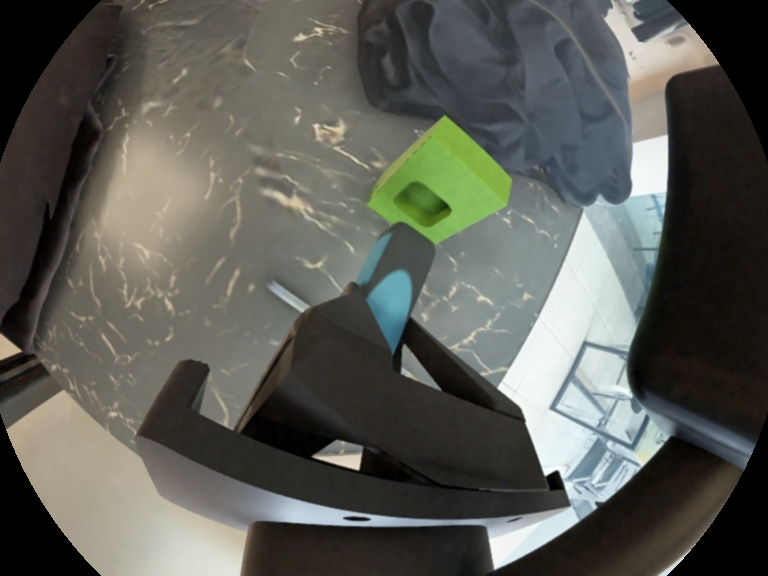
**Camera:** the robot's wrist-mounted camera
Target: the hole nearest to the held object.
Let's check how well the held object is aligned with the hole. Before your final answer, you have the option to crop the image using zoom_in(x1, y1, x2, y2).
zoom_in(280, 140, 490, 350)
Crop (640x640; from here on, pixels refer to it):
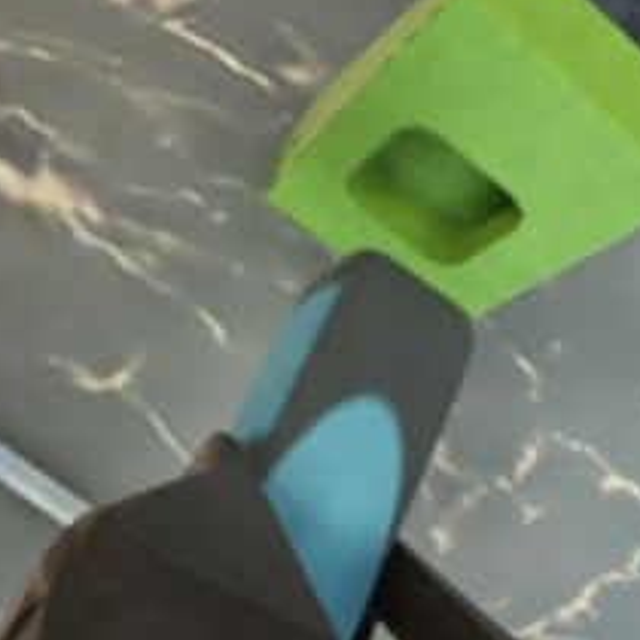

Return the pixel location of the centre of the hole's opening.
[431, 200]

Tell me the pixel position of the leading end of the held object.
[397, 293]

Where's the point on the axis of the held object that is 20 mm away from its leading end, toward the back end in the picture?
[349, 394]

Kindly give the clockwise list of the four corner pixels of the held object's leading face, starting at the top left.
[313, 274], [372, 233], [486, 315], [417, 343]

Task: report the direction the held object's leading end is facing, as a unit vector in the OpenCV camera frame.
[0.41, -0.87, 0.29]

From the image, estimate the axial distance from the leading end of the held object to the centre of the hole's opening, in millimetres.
18 mm

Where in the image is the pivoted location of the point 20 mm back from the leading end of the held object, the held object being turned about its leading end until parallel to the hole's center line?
[350, 386]

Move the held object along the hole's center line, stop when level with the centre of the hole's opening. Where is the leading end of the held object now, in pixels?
[432, 222]

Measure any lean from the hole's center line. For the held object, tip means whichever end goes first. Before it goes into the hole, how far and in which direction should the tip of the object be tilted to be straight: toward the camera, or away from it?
8° away from the camera

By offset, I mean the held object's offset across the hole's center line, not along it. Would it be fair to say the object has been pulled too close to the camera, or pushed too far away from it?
pushed

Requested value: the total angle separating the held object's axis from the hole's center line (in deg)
8 degrees
